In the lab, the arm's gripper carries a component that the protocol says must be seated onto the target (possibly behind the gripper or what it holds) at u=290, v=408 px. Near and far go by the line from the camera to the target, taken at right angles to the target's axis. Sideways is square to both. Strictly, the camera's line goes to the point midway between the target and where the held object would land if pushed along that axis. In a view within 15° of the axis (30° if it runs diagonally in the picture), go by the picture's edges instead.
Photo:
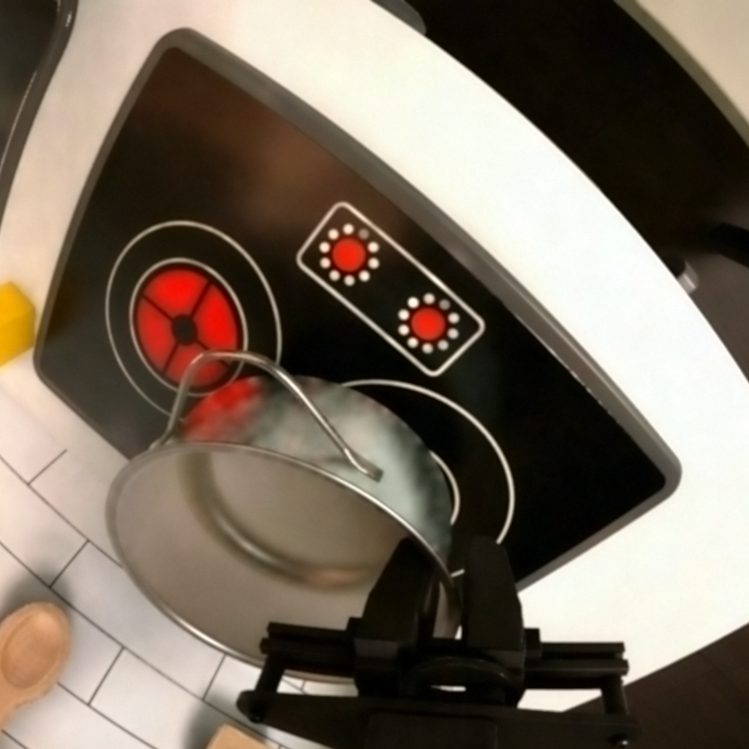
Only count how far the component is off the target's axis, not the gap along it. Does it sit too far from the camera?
Yes.
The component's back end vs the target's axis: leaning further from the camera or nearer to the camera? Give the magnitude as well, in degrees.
Further, 3°
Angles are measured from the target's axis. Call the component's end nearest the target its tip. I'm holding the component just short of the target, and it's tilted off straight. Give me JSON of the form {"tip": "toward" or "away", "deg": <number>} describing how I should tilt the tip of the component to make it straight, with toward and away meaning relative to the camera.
{"tip": "away", "deg": 3}
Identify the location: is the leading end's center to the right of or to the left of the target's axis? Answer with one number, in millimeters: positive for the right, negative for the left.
25.9
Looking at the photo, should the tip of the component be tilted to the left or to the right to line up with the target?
To the right.
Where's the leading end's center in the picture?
[313, 488]
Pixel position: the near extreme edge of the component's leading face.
[380, 406]
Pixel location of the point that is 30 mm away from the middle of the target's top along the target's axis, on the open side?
[258, 446]
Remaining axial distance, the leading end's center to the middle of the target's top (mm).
21.6 mm
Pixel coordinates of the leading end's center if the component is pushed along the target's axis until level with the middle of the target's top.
[331, 458]
